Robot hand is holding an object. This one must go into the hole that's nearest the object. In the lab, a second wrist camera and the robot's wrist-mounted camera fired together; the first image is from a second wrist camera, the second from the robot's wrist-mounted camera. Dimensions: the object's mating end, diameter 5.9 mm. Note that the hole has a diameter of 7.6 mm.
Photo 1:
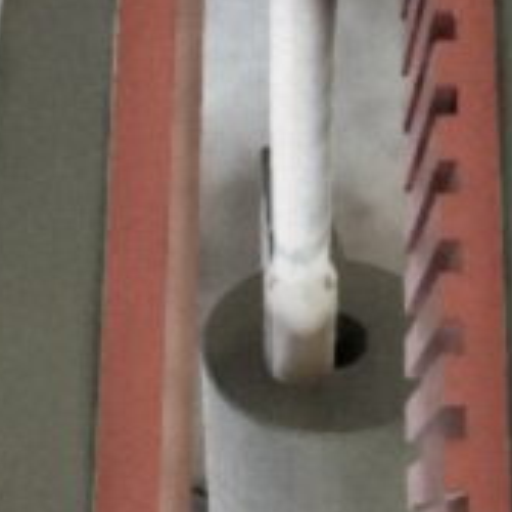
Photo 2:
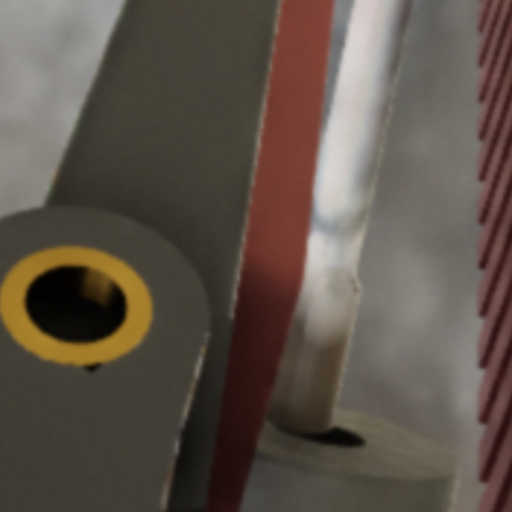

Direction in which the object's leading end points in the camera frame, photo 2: [-0.21, 0.98, 0.00]
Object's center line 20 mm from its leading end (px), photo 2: [348, 169]
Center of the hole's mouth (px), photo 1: [328, 339]
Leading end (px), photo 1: [300, 359]
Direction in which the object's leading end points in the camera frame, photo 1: [0.00, 0.72, 0.70]

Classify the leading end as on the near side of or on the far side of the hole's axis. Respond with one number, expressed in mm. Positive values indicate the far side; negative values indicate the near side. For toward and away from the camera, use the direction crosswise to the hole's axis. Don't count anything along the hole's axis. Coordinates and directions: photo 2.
-4.5
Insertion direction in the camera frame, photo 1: [-0.01, 0.80, 0.60]
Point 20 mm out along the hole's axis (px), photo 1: [332, 163]
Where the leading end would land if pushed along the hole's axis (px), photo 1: [299, 372]

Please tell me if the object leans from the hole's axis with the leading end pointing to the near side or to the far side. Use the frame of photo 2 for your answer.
Far side

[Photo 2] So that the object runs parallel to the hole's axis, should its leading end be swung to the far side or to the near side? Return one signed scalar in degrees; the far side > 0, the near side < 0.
-7
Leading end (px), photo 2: [294, 417]
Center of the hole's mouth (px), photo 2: [319, 432]
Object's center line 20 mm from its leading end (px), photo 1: [301, 200]
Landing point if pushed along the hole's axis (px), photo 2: [290, 438]
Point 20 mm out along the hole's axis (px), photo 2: [368, 185]
